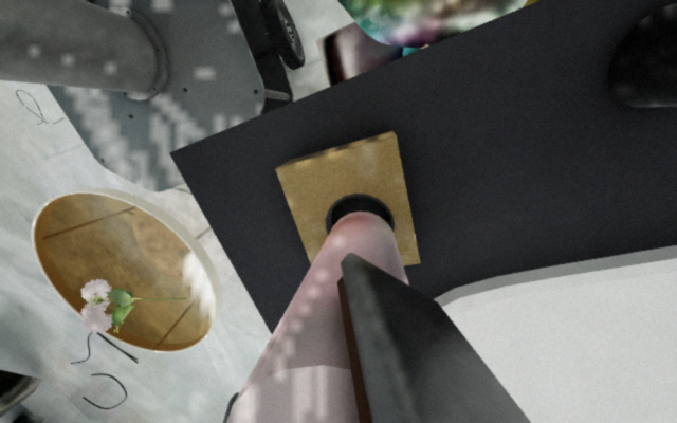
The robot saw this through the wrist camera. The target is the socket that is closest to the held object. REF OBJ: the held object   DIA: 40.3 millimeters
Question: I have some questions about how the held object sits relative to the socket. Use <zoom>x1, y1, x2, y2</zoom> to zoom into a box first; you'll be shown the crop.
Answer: <zoom>220, 80, 540, 400</zoom>
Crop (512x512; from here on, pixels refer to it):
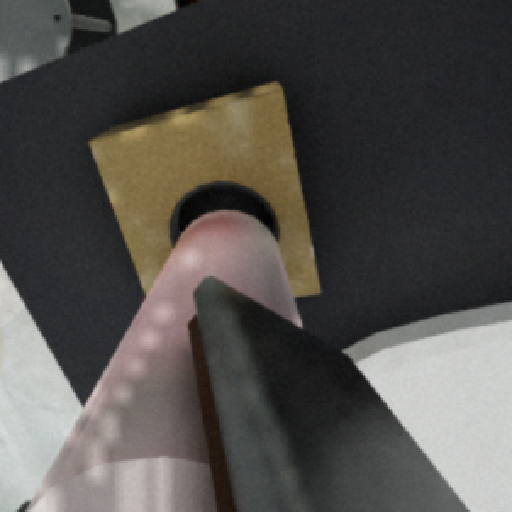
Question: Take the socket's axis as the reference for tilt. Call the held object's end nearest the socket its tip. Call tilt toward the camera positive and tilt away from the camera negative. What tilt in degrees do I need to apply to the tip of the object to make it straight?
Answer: +11°
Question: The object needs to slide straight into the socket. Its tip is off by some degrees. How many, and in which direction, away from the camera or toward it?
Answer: 11 degrees, away from the camera.
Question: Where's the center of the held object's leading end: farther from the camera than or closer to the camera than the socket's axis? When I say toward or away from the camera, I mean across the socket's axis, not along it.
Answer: farther
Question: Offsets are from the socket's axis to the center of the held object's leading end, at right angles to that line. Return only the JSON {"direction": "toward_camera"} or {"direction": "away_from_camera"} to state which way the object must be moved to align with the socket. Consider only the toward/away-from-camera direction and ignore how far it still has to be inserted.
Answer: {"direction": "toward_camera"}
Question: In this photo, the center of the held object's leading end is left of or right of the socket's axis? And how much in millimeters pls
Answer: 3 mm right
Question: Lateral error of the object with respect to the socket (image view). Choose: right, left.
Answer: Right
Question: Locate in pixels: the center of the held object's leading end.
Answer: (226, 261)
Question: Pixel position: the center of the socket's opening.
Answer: (223, 233)
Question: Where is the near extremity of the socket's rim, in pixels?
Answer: (229, 185)
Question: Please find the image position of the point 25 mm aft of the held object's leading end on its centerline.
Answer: (224, 286)
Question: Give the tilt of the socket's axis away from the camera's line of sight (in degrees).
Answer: 26
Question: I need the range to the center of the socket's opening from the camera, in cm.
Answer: 15.5 cm
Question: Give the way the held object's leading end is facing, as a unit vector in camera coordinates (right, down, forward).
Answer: [0.13, -0.20, 0.97]
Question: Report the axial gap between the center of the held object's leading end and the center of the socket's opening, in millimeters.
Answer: 9
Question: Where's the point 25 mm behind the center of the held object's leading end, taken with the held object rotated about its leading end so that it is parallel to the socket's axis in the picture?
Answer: (222, 299)
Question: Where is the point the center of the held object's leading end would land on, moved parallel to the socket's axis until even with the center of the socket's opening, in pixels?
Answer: (228, 249)
